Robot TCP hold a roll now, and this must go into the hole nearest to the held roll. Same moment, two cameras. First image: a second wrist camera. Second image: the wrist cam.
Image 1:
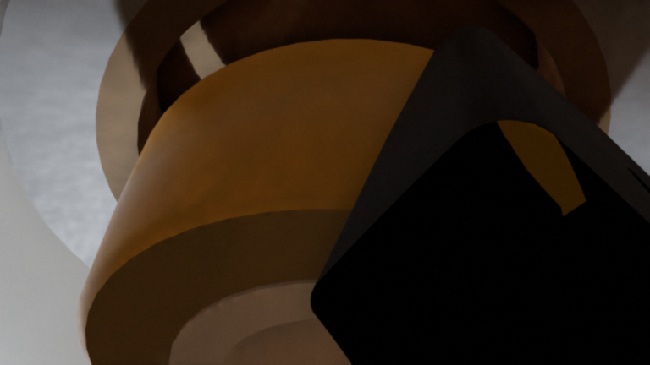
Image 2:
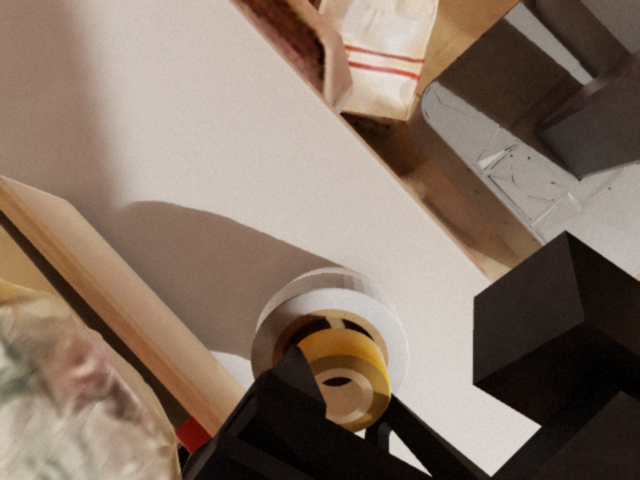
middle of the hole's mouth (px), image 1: (352, 167)
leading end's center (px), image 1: (354, 219)
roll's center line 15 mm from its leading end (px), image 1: (346, 350)
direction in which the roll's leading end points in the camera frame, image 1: [0.07, -0.69, 0.72]
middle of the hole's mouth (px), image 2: (330, 361)
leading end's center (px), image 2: (335, 368)
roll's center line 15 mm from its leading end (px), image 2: (338, 391)
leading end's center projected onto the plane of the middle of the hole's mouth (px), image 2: (335, 361)
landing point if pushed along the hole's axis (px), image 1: (351, 182)

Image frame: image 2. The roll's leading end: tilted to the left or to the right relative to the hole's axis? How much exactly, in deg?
left, 1°

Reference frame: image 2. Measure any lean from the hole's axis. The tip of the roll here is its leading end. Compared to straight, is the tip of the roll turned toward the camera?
Yes

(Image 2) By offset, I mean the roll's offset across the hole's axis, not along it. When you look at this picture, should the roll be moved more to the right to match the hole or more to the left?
left

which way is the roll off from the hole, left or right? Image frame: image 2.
right

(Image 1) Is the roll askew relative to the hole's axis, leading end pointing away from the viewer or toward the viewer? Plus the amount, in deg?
0°

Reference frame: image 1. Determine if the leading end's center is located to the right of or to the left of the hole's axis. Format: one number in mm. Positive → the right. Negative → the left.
-0.3
